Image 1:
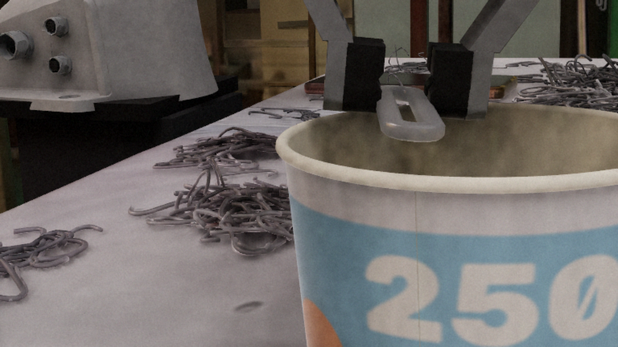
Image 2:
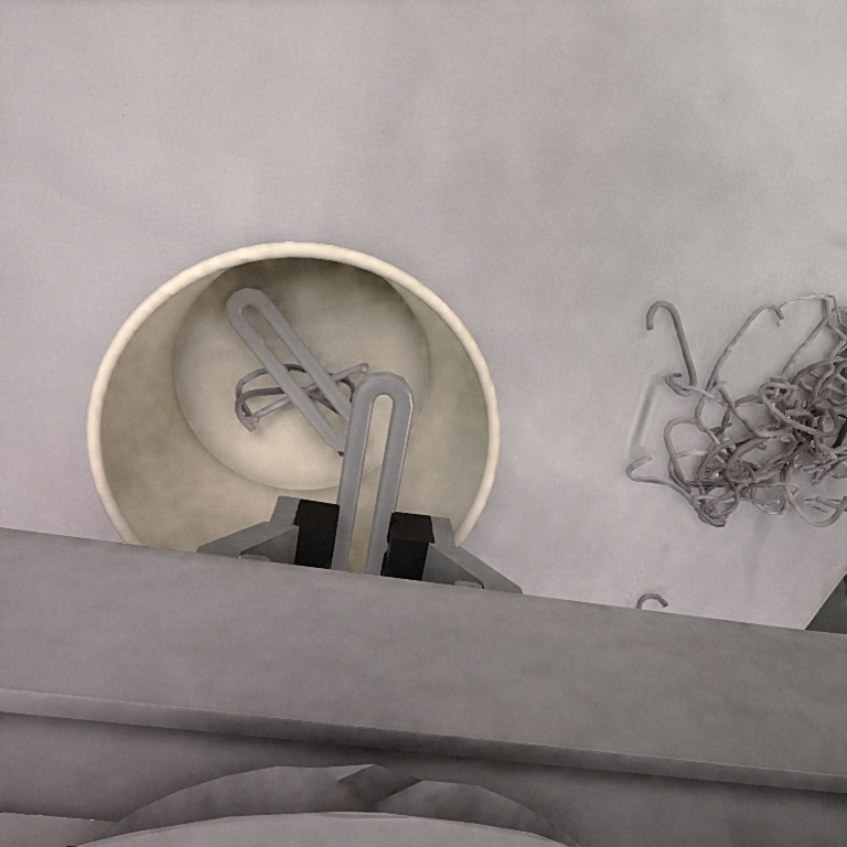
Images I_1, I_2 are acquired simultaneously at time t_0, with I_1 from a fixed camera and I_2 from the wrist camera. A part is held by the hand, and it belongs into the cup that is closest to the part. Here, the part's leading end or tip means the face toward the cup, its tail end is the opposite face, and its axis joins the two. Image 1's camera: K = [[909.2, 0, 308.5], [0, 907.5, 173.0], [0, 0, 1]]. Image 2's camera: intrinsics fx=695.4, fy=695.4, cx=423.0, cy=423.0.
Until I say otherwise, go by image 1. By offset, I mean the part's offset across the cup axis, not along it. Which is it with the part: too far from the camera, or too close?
Too far from the camera, 5 mm.
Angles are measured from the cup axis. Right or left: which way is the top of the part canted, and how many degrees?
Right, 5.7 degrees
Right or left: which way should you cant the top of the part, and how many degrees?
Left, 5.7 degrees
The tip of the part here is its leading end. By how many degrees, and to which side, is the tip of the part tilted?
5.7° to the left
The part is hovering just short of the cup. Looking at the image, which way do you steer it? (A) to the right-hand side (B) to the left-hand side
A
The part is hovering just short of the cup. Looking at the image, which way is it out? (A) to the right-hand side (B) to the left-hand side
B
